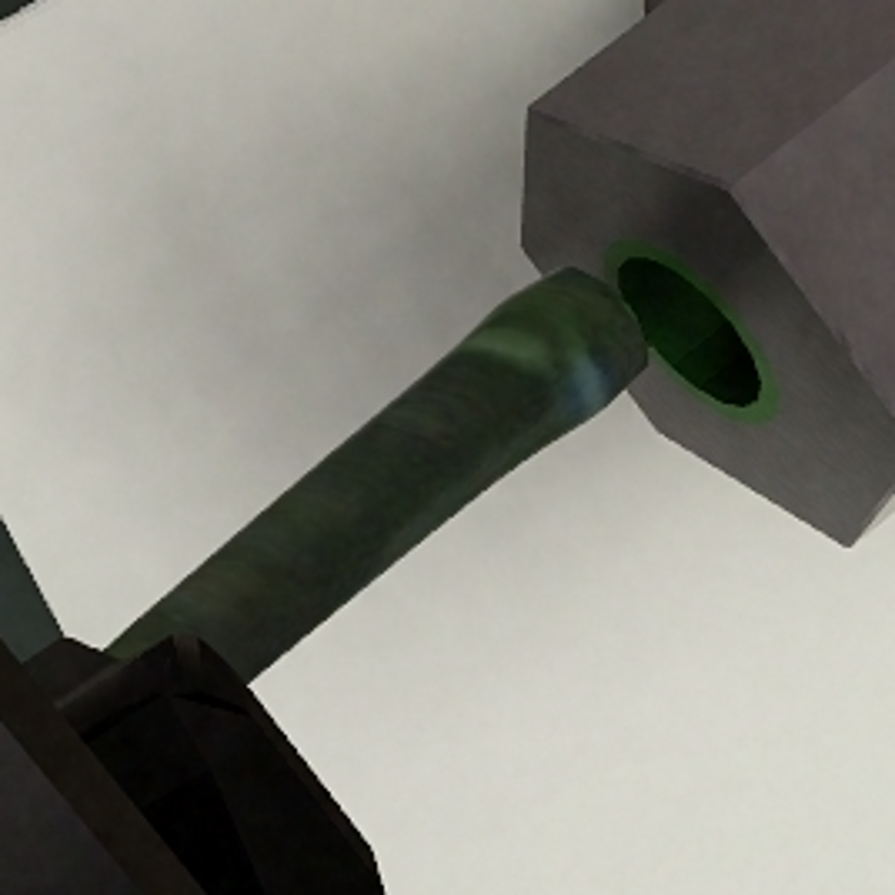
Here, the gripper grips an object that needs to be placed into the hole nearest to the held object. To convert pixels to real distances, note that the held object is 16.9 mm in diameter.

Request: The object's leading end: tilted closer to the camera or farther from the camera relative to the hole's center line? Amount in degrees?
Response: 0°
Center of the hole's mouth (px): [686, 332]
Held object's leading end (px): [612, 306]
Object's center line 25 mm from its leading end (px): [449, 438]
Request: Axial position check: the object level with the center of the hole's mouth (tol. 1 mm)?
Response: No
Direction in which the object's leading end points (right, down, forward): [0.79, -0.61, 0.09]
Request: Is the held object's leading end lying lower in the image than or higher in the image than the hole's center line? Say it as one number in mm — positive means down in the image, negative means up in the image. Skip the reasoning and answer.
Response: -8
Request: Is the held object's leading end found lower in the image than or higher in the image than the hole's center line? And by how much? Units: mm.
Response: 8 mm higher
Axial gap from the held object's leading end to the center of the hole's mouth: 4 mm
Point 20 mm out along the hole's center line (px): [553, 438]
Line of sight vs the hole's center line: 68°
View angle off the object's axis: 69°
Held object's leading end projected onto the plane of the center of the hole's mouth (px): [636, 288]
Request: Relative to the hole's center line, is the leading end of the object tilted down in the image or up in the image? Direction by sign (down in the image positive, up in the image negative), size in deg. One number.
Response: -1
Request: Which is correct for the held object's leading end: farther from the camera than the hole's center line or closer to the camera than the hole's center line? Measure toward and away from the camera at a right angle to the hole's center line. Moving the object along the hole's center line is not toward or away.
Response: Farther
